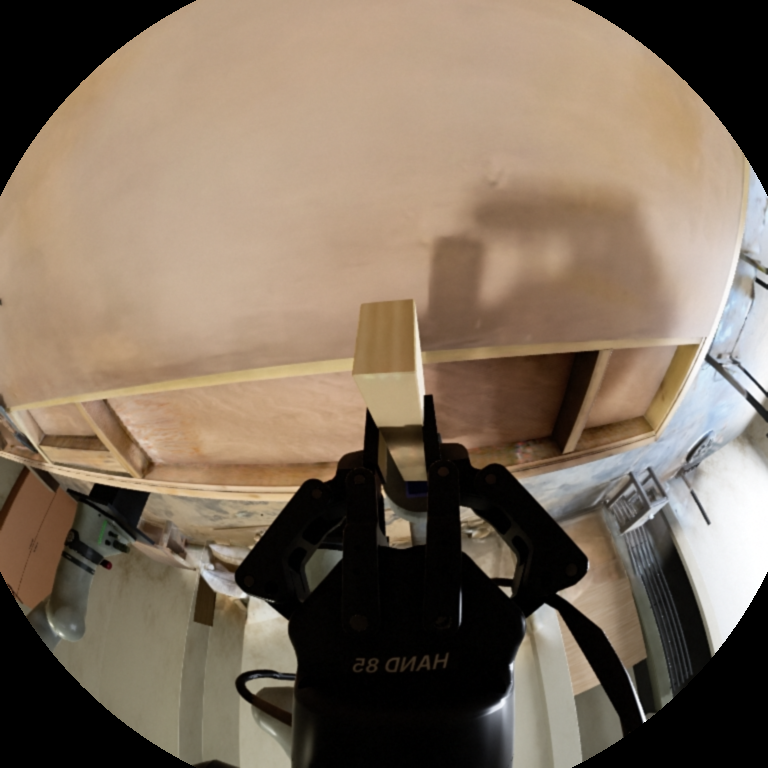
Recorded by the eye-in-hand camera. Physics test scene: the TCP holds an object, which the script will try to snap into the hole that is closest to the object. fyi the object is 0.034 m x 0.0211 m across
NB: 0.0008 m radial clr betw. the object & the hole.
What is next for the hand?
Tilt the object's rear end 4 degrees right and 8 degrees away from the camera, pivoting on its leading end. Roll it 5 degrees counterclockwise, as seen from its rear end. Shift the object 3.1 mm right and 5.6 mm toward the camera. Then guide it straight in.
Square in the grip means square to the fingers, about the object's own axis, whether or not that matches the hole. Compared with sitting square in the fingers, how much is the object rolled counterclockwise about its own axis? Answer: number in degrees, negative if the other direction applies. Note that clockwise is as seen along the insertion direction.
-4
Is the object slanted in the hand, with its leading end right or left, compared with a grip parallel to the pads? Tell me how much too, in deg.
0 degrees
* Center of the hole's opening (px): (420, 474)
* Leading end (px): (417, 461)
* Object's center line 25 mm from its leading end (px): (415, 452)
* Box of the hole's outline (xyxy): [405, 454, 435, 494]
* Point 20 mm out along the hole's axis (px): (420, 465)
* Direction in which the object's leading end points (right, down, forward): [0.17, 0.51, 0.85]
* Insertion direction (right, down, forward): [0.09, 0.62, 0.78]
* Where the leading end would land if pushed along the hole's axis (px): (416, 468)
